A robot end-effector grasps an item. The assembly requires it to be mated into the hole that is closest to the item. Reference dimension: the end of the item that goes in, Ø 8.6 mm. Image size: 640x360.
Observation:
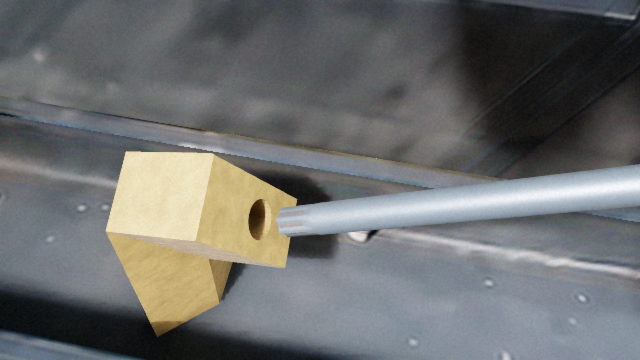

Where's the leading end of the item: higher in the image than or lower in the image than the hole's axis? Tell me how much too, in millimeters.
0 mm
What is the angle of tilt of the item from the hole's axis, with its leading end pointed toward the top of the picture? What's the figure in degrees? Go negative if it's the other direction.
-9
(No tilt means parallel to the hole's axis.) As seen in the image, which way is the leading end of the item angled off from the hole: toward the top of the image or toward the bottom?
bottom
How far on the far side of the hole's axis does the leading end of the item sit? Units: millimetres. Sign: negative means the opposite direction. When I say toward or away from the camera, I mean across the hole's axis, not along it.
0
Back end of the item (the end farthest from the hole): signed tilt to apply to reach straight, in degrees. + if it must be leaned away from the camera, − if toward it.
2°
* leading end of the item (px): [282, 222]
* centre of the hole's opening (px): [260, 219]
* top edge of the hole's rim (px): [262, 198]
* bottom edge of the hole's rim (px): [258, 240]
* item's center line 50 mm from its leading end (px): [460, 204]
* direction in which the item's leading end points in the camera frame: [-0.87, 0.12, 0.47]
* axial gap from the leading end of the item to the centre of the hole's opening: 7 mm
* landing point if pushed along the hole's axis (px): [260, 220]
